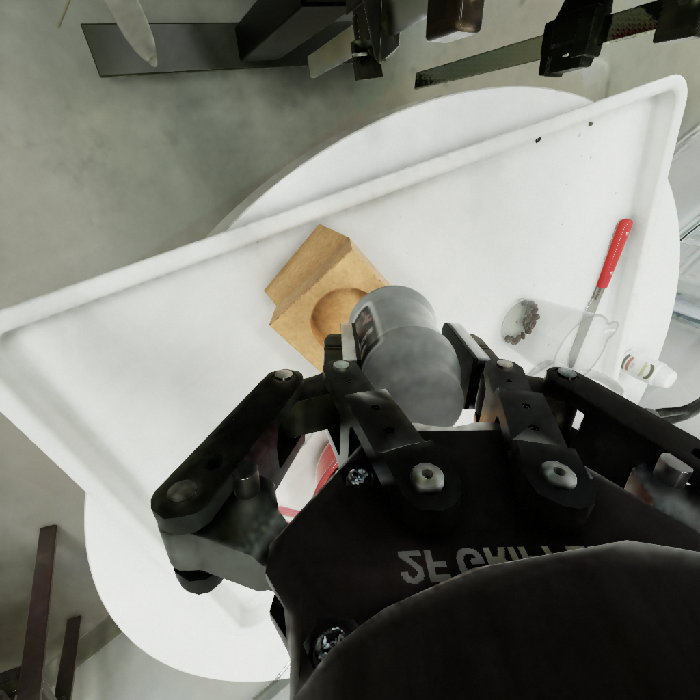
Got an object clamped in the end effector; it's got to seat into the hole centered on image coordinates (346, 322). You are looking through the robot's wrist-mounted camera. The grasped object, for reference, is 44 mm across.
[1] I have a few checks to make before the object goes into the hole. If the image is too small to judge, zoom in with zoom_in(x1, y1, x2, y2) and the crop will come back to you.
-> zoom_in(150, 150, 490, 490)
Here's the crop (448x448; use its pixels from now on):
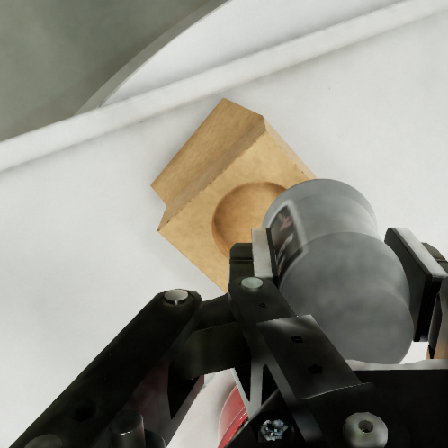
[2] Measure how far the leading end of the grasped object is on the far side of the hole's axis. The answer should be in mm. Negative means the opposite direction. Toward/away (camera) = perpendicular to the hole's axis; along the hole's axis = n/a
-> -14
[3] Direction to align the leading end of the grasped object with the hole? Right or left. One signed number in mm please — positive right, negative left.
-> -24
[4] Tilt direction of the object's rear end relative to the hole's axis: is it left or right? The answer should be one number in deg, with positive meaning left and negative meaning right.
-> -0.6
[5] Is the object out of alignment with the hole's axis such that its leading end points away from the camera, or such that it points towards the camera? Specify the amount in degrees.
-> Away, 0.2 degrees
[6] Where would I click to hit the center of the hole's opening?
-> (259, 227)
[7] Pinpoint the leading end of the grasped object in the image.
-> (318, 234)
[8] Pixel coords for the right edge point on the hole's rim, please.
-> (306, 217)
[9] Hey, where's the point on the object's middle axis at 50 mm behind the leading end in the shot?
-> (344, 302)
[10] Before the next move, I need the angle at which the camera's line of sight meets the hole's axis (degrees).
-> 22.6 degrees
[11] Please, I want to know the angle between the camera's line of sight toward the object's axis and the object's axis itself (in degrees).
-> 24.8 degrees
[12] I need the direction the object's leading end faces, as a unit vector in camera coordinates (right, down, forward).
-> [-0.06, -0.44, 0.89]
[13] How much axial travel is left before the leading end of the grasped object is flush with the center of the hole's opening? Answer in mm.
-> 53 mm
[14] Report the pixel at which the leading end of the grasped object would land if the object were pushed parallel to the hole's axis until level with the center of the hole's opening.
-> (302, 189)
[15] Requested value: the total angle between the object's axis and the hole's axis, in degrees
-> 0.7 degrees
